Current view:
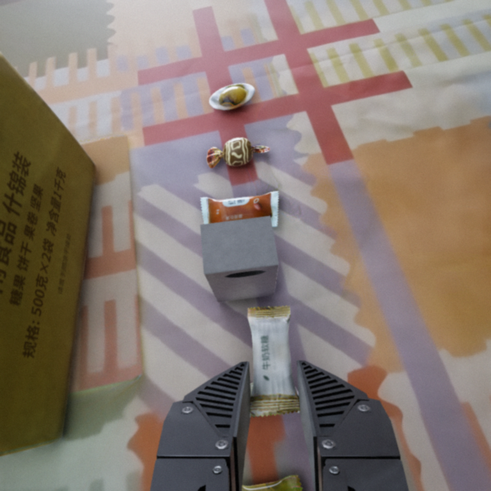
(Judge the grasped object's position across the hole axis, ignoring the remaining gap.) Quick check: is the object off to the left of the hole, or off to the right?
It's off to the right.
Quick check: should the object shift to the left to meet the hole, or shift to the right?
It should shift to the left.
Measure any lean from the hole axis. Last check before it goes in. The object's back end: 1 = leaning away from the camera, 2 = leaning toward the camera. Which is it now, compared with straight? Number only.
2
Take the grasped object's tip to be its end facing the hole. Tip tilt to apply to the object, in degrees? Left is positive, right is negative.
+5°
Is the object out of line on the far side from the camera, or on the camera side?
On the far side from the camera, 7.8 mm.
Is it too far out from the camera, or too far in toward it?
Too far out from the camera, 7.8 mm.
